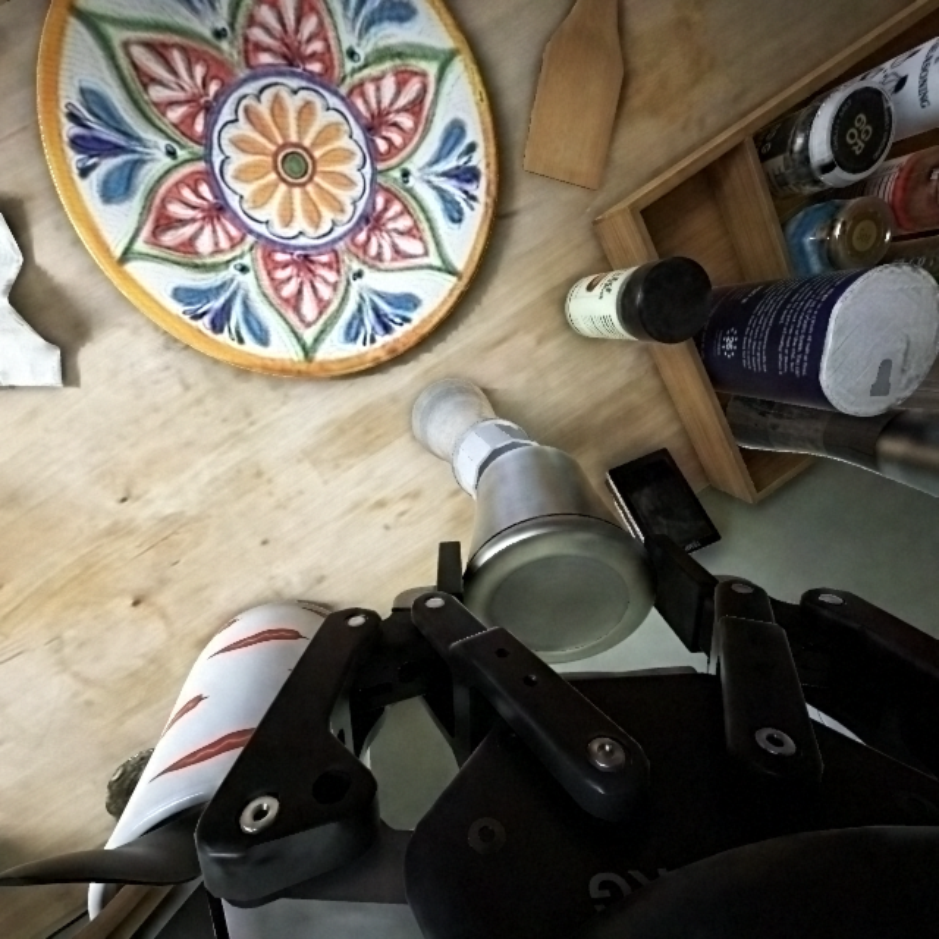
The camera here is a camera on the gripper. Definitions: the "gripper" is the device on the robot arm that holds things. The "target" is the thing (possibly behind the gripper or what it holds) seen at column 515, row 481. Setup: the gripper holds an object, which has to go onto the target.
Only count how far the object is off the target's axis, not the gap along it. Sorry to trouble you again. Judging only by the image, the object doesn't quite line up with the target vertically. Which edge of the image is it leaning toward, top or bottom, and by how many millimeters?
Top, 2 mm

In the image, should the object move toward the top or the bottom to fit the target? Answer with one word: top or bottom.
bottom

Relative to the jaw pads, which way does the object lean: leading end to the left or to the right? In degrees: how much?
right, 1°

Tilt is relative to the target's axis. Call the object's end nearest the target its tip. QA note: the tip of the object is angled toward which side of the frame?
Right

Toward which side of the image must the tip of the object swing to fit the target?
Left

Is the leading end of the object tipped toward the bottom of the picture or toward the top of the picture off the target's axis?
up
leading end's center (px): [531, 493]
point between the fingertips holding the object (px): [547, 556]
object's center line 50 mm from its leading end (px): [551, 577]
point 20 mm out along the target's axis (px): [529, 495]
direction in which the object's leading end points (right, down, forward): [-0.03, -0.54, 0.84]
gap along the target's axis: 24 mm
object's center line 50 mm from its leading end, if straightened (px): [582, 540]
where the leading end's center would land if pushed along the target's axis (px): [514, 476]
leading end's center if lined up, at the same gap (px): [533, 498]
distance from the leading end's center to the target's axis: 3 mm
